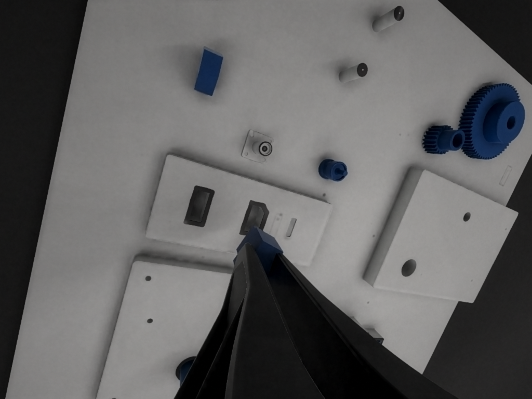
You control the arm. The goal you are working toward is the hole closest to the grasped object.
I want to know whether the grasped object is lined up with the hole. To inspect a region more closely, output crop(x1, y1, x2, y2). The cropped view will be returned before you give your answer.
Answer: crop(180, 180, 280, 280)
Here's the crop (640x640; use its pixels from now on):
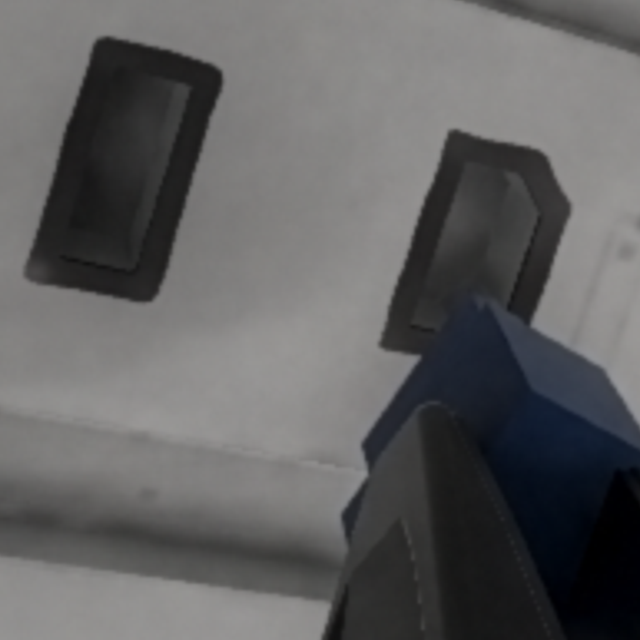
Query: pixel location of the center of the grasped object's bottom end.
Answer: (450, 386)
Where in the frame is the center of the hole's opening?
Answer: (482, 255)
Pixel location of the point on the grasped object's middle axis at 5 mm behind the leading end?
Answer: (460, 411)
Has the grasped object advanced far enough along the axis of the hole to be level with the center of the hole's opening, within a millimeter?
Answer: no
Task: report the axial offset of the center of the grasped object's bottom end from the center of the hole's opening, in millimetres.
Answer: 23.3 mm
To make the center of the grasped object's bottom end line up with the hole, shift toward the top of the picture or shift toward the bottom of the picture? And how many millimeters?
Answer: up, 3.2 mm
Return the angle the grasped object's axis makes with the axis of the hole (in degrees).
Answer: 5°
